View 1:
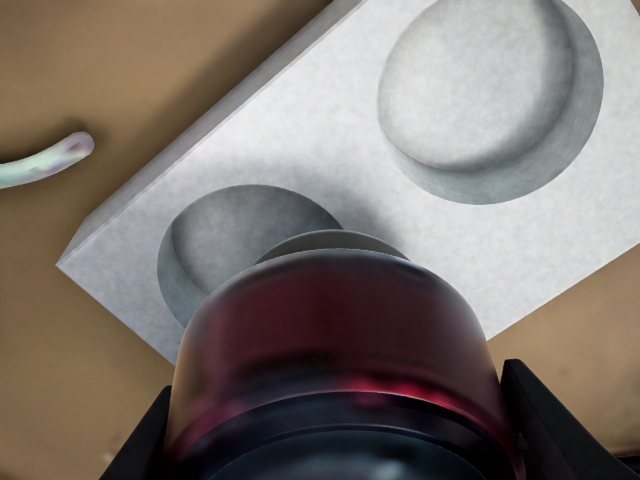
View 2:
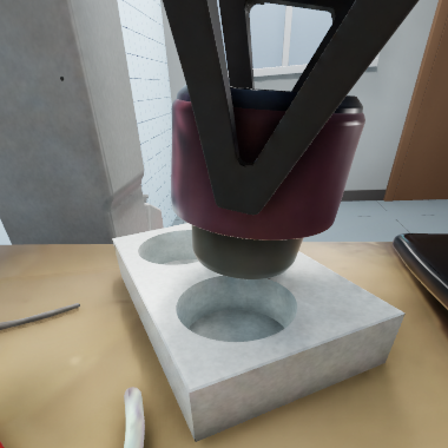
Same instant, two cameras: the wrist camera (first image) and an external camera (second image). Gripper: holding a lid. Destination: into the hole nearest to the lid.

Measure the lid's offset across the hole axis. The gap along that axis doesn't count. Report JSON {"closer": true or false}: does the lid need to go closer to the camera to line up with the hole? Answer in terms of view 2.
{"closer": true}

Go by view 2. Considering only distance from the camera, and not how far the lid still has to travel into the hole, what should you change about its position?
Move it closer to the camera

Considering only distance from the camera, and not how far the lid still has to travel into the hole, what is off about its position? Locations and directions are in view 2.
It is too far from the camera

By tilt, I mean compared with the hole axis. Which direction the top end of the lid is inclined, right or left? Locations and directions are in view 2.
It is inclined to the right.

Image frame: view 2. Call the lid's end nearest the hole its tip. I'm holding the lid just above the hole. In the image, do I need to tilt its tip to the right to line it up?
Yes

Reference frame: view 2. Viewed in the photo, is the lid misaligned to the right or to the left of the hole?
Right

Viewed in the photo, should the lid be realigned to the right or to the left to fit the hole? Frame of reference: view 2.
Left
